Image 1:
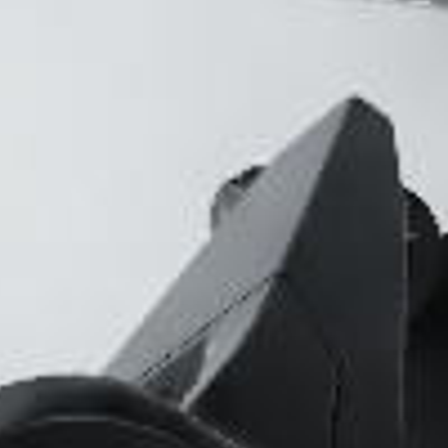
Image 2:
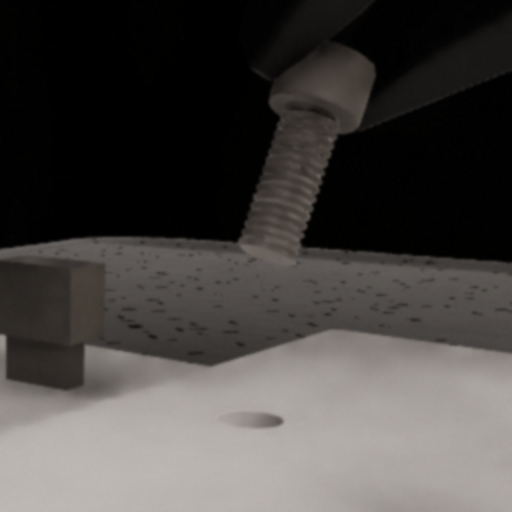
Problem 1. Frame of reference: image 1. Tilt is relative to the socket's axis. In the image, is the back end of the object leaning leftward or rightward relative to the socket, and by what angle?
Rightward, 22°
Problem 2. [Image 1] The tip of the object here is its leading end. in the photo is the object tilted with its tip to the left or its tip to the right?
left
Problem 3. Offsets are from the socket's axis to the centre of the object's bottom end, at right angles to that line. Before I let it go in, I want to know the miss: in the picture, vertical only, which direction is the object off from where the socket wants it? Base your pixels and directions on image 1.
Down
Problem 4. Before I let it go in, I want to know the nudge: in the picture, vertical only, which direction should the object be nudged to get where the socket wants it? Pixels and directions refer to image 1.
Up
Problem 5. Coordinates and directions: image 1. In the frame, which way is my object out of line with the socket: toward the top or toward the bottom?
bottom
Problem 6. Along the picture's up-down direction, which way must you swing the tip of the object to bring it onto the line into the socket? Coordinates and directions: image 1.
Downward
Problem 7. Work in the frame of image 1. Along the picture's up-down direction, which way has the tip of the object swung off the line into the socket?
Upward
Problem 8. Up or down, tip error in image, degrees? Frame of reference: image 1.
Up 8°
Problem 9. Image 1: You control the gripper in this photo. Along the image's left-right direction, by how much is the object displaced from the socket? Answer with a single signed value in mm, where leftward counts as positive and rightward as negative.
+1 mm
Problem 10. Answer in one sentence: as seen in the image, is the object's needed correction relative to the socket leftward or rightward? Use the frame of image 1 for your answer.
Its needed correction is rightward.
